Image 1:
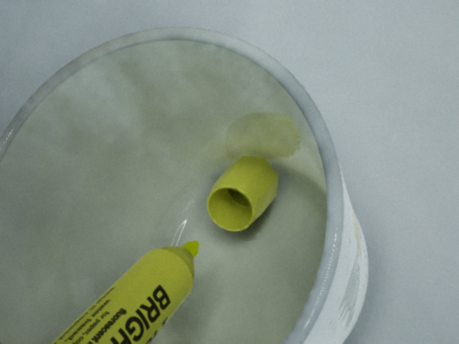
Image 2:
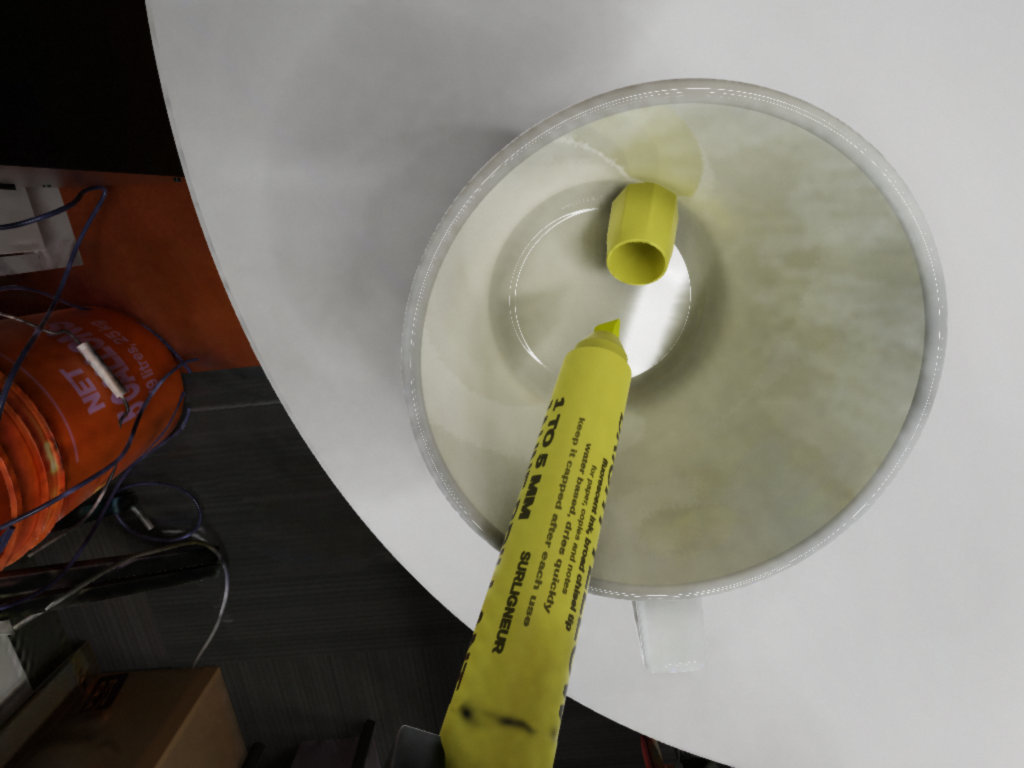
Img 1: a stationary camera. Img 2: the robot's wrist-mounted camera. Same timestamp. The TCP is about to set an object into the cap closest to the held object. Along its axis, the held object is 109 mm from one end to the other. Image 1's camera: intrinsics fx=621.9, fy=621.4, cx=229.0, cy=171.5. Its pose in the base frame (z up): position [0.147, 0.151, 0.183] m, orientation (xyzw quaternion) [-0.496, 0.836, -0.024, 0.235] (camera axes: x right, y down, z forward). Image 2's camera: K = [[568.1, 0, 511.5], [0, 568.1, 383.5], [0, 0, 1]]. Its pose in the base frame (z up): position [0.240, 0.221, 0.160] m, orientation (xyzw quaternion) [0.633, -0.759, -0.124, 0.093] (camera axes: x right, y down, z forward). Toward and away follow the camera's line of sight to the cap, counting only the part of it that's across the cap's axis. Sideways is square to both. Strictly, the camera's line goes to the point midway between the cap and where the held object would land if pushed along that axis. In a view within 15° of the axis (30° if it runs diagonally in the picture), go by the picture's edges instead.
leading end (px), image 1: (194, 244)
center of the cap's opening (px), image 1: (230, 208)
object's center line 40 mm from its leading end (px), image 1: (117, 328)
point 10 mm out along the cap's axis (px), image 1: (218, 223)
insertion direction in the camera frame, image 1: [0.34, -0.39, 0.85]
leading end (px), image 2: (612, 320)
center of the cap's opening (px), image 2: (636, 263)
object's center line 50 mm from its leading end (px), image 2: (564, 502)
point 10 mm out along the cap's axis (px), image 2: (632, 290)
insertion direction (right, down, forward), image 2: [0.23, -0.80, 0.56]
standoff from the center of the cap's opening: 21.2 mm
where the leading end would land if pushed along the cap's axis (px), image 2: (622, 261)
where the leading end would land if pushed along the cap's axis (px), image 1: (220, 212)
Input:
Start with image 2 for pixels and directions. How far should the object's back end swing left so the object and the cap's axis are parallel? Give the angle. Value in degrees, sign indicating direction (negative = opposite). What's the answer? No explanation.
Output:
-3.4
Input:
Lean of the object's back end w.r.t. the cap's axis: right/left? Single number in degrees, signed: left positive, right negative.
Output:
+3.4
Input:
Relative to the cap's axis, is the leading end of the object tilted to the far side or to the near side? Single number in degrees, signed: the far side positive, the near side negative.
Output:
+1.0
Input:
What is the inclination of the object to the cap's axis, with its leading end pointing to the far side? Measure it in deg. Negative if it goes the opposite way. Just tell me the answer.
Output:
+1.0
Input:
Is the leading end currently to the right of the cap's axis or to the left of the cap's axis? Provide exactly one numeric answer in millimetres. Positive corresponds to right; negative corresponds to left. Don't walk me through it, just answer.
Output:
-3.7
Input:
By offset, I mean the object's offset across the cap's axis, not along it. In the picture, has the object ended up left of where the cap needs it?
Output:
Yes
